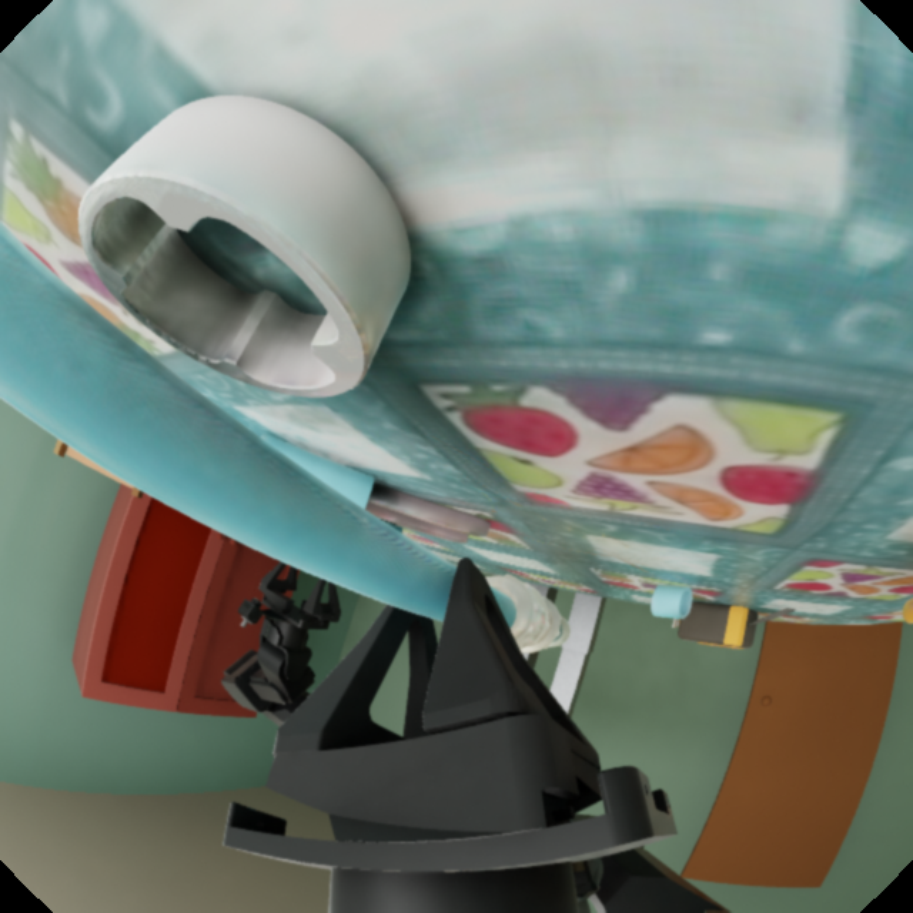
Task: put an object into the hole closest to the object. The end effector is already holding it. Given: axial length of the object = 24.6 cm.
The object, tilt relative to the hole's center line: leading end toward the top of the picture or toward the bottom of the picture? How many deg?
0 deg
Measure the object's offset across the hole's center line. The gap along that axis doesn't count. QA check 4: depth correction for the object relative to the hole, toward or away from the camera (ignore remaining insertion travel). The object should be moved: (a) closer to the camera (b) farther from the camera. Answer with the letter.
b
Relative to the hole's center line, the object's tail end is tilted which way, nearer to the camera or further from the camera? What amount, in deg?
6 deg further
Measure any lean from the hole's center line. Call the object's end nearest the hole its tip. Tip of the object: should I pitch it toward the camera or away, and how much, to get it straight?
Away, 6°
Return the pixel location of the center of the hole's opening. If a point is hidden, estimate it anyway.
(495, 609)
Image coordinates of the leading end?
(496, 614)
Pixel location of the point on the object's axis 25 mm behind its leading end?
(473, 605)
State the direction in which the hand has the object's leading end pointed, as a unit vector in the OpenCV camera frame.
[0.45, 0.48, 0.75]
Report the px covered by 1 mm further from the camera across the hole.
1.9
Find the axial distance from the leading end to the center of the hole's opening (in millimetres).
8.3
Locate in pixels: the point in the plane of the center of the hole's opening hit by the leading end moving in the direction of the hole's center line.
(500, 616)
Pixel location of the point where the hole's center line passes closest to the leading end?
(490, 606)
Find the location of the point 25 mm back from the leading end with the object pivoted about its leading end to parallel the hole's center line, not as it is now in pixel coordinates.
(479, 607)
